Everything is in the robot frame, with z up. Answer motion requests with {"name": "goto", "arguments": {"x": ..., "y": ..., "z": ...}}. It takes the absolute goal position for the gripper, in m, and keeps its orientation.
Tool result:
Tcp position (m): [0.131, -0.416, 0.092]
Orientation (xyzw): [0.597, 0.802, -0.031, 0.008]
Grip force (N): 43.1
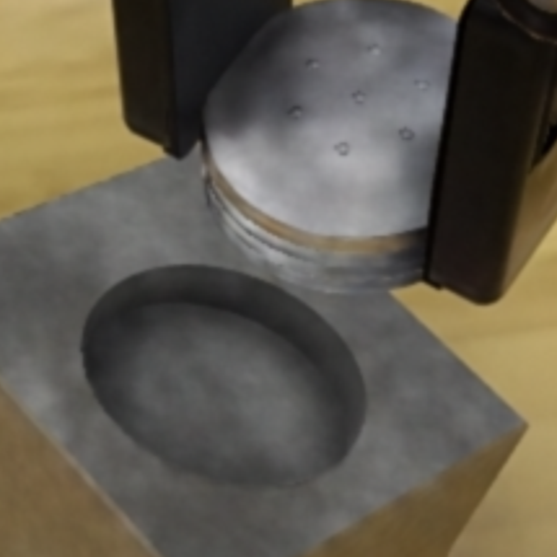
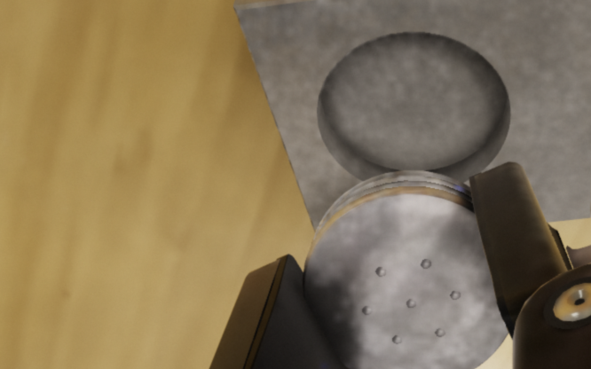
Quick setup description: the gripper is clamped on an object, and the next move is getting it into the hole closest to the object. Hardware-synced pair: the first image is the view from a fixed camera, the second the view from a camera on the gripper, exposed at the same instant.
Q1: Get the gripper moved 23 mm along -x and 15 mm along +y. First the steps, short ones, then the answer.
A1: Now at [0.131, -0.416, 0.092]
Move by [-0.023, 0.015, 0.000]
x: 0.131 - 0.023 = 0.108
y: -0.416 + 0.015 = -0.401
z: 0.092 + 0.000 = 0.092
=> {"name": "goto", "arguments": {"x": 0.108, "y": -0.401, "z": 0.092}}
